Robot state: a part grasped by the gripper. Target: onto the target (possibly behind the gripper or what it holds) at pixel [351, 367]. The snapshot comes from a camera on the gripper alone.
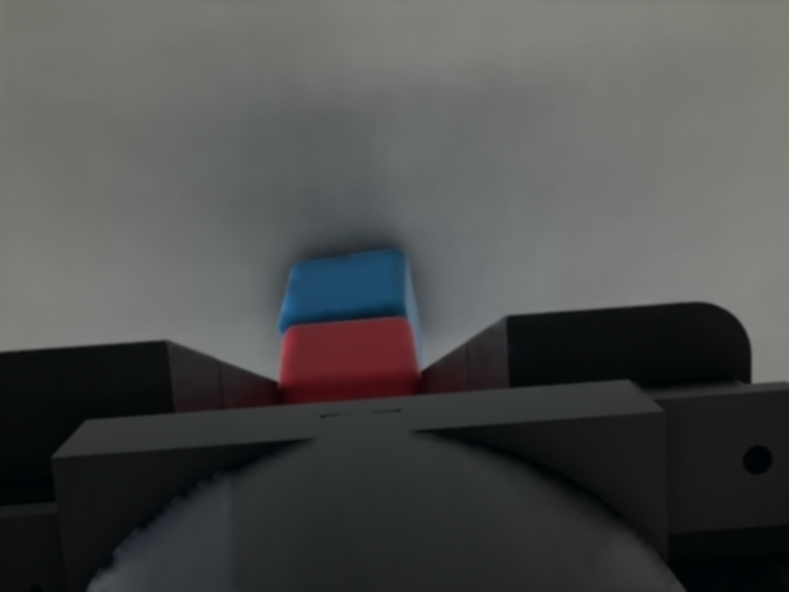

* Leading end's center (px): (352, 376)
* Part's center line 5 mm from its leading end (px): (352, 388)
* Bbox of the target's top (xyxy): [277, 308, 421, 421]
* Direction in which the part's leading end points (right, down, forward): [-0.06, -0.40, 0.92]
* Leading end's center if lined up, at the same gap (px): (349, 383)
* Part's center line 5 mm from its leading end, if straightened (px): (350, 391)
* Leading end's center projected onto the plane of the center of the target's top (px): (354, 360)
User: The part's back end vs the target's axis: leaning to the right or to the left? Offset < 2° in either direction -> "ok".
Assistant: Right
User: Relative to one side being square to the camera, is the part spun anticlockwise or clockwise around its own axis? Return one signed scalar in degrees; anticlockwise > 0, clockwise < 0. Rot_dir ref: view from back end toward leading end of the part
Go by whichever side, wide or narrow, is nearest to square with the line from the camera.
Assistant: 2.8
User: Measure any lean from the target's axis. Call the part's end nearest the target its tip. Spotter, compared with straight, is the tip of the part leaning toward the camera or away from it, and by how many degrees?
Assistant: Away from the camera, 8.4°
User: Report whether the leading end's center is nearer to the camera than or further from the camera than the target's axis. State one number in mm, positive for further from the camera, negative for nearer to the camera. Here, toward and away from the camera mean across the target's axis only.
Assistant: -1.8
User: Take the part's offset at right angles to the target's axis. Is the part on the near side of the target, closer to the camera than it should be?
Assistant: Yes
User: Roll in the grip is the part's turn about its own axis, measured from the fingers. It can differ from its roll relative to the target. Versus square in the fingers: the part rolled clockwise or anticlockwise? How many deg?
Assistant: 0.9° anticlockwise
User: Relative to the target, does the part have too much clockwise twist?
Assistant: Yes.
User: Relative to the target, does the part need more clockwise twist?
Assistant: No.
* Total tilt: 9.2°
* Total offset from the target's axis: 1.8 mm
